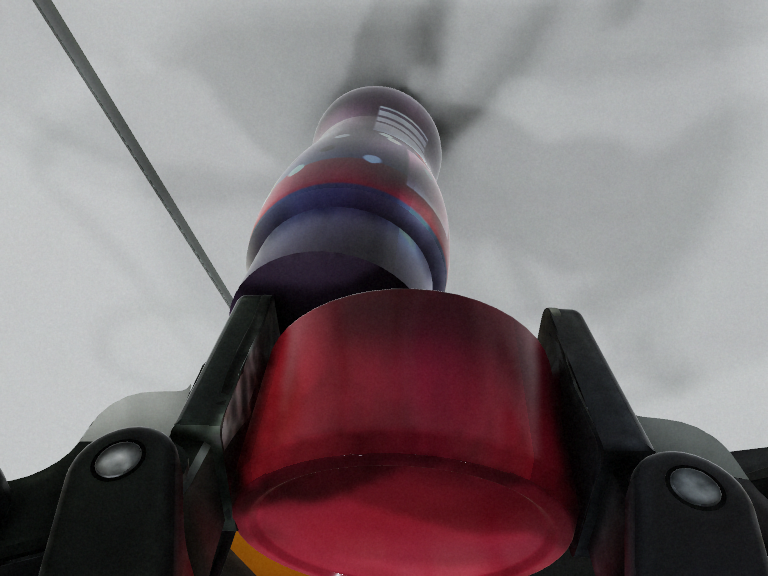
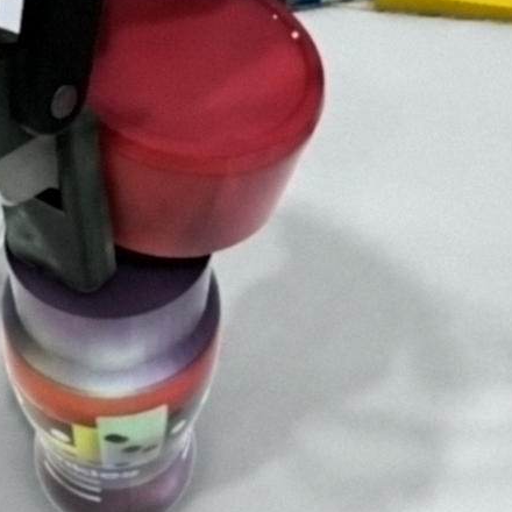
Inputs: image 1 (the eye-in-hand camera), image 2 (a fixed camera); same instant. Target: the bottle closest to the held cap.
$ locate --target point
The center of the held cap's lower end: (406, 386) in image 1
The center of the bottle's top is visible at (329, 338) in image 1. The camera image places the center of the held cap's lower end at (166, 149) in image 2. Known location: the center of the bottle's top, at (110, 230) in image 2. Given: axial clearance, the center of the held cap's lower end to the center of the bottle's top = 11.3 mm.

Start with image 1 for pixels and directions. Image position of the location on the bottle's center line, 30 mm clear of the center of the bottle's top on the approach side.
(296, 463)
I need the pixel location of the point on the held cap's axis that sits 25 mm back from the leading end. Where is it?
(398, 523)
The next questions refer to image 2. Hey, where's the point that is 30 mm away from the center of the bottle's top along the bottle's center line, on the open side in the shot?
(107, 116)
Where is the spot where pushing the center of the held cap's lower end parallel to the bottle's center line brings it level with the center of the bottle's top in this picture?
(164, 187)
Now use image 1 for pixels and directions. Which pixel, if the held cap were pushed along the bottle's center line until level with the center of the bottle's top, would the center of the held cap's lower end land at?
(408, 346)
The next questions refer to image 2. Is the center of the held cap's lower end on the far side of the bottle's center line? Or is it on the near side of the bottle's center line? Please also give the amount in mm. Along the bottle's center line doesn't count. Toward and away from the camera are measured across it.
far side, 12.0 mm
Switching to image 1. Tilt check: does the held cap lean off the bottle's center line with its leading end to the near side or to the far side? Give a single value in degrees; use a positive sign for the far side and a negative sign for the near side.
-8
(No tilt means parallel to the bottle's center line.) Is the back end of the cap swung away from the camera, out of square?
Yes
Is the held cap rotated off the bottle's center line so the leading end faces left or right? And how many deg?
left, 2 degrees
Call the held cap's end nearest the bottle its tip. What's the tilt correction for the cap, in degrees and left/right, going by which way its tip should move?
2° right
